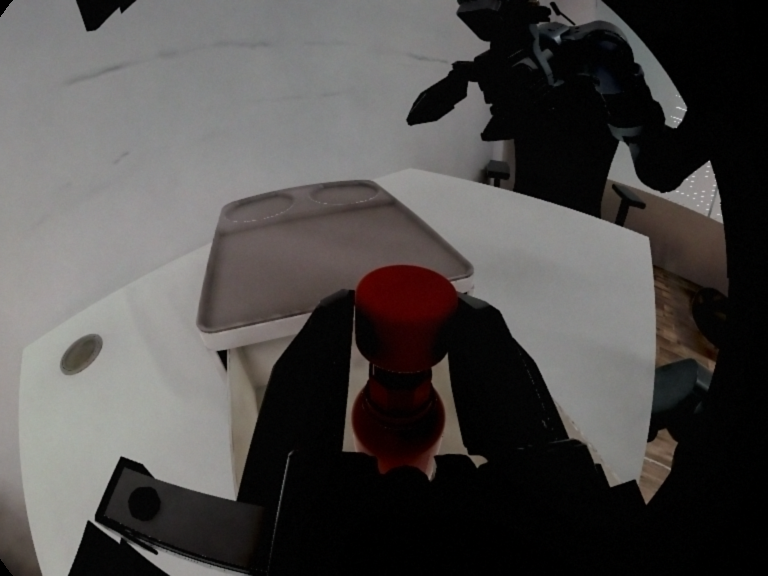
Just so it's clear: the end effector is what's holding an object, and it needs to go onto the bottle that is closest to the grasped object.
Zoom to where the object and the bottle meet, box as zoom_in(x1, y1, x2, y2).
zoom_in(310, 270, 490, 450)
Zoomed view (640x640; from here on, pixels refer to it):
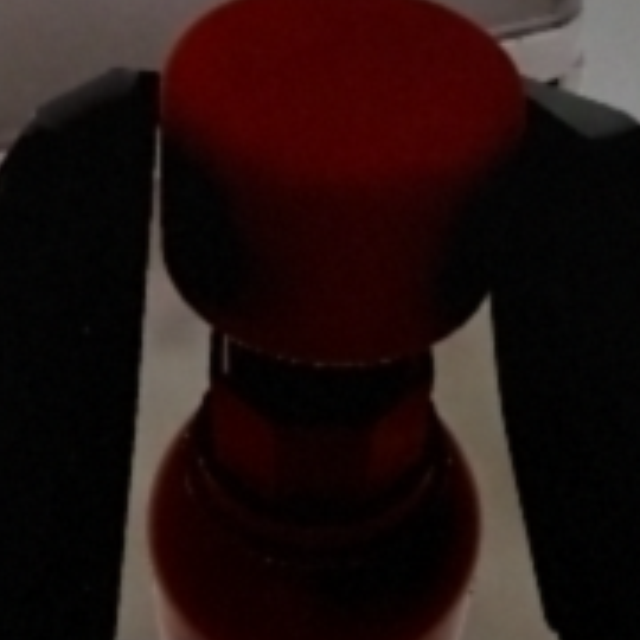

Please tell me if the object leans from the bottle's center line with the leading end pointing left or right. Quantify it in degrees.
3° left

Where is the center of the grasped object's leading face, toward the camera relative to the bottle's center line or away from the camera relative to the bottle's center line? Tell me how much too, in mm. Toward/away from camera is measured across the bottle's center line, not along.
5 mm toward

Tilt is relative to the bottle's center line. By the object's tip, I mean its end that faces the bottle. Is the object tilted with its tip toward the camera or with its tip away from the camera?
It's tilted 2° with its tip toward the camera.

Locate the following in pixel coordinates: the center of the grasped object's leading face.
(328, 245)

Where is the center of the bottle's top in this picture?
(322, 338)

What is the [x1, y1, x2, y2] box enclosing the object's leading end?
[161, 146, 492, 368]

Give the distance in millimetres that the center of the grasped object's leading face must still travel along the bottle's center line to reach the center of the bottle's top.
19 mm

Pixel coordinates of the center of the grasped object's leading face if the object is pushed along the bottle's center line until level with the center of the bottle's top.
(323, 377)

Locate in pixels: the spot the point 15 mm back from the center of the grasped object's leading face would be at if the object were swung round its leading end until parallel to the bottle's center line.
(333, 115)
